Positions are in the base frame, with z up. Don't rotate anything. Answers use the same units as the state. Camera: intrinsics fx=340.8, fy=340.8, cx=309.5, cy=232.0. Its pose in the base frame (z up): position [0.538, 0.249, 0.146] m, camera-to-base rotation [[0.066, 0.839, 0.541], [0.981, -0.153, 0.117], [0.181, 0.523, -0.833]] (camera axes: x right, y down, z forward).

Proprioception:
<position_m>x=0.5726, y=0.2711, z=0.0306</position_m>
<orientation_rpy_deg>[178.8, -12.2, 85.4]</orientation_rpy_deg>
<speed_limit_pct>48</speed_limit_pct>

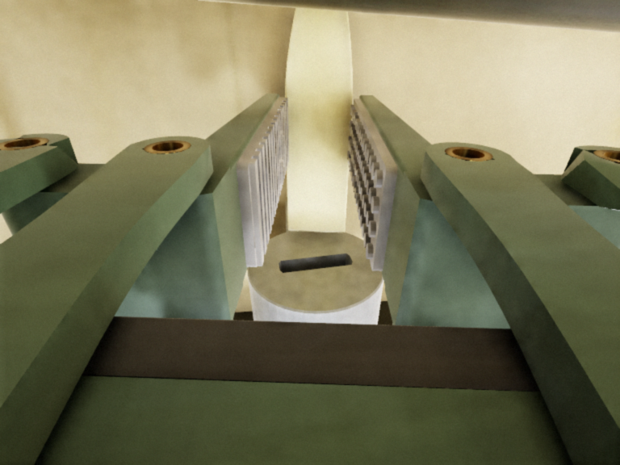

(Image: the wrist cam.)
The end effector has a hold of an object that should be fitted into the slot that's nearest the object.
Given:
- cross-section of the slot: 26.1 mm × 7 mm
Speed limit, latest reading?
48%

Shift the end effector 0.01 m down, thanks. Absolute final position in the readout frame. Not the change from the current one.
x=0.5726, y=0.2711, z=0.0206
